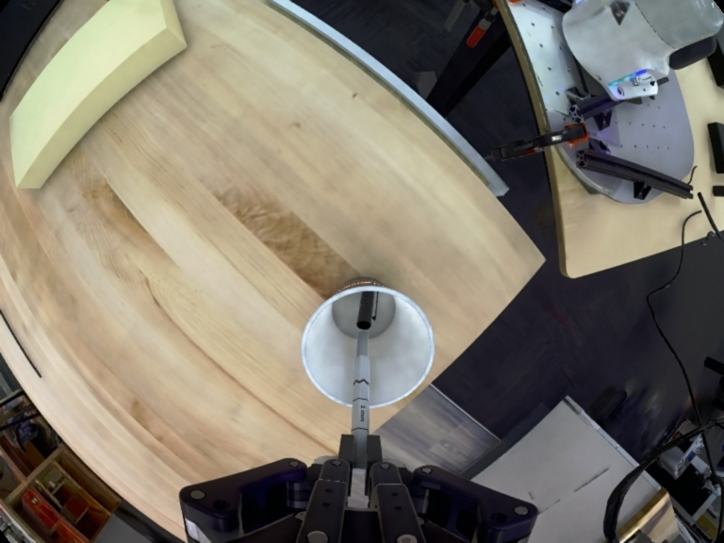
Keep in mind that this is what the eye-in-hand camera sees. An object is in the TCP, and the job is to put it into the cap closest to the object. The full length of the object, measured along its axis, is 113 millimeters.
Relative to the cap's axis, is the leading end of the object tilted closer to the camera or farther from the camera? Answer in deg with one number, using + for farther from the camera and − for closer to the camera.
9

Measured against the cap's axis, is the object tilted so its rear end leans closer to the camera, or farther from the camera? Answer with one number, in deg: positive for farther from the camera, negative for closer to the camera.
-9

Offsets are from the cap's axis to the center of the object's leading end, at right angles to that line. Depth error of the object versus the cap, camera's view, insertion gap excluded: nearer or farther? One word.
farther

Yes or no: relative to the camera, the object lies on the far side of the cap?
Yes

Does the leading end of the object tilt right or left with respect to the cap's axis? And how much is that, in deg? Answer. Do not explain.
Left, 4 deg

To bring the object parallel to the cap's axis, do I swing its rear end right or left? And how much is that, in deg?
Left, 4 deg
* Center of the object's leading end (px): (362, 335)
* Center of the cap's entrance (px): (363, 325)
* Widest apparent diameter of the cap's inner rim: 13 px
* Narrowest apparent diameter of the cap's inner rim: 8 px
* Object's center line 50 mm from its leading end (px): (361, 385)
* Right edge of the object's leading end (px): (368, 335)
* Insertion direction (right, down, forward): [0.11, -0.65, 0.75]
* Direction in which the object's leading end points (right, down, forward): [0.02, -0.53, 0.85]
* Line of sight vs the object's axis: 44 deg
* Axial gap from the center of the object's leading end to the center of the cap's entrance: 8.4 mm
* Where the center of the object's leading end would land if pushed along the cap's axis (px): (363, 326)
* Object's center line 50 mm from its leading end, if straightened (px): (355, 390)
